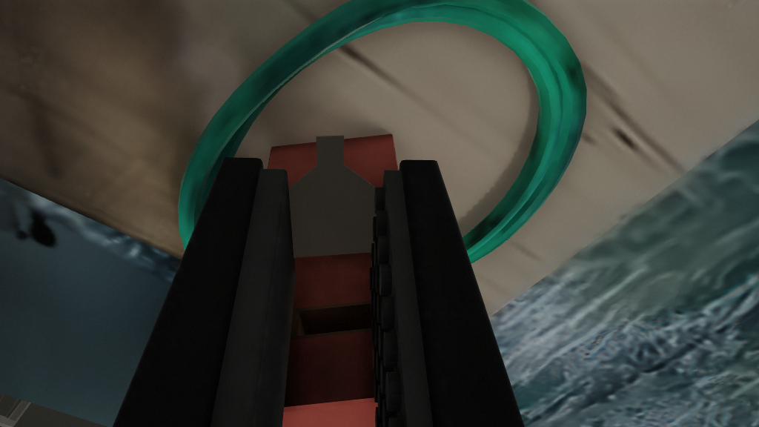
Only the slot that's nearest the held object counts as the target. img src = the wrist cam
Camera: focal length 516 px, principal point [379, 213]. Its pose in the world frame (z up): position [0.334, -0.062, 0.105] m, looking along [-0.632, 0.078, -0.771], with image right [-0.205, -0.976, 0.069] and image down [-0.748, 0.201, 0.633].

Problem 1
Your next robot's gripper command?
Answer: Tilt the held object's back end 8° to the left, pivoting on its leading end. Roll it 5° clockwise, as seen from its back end. Then slide it straight in.
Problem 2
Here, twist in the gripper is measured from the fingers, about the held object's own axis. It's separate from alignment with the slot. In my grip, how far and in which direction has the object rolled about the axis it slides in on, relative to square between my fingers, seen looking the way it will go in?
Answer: 6° counterclockwise
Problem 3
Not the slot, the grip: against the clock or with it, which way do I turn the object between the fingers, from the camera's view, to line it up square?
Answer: with
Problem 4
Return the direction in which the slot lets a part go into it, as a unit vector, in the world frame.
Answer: [-0.99, 0.12, 0.00]
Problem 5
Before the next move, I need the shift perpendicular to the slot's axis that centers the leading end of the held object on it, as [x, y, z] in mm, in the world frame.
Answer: [0.0, 0.3, 0.1]
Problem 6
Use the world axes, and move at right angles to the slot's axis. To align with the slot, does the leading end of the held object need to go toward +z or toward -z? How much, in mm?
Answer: 0.1 mm +z
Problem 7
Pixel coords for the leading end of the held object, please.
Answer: [332, 263]
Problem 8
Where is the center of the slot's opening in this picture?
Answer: [341, 318]
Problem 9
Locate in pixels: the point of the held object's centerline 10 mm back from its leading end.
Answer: [331, 206]
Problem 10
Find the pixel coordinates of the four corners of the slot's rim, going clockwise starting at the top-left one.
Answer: [299, 311], [383, 302], [385, 326], [297, 335]
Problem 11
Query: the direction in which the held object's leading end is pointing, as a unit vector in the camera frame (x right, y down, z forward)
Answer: [-0.05, 0.76, 0.64]
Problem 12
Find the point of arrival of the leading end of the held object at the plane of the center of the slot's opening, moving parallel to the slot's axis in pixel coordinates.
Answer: [343, 318]
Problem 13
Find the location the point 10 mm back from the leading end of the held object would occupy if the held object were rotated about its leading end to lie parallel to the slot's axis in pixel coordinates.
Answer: [320, 206]
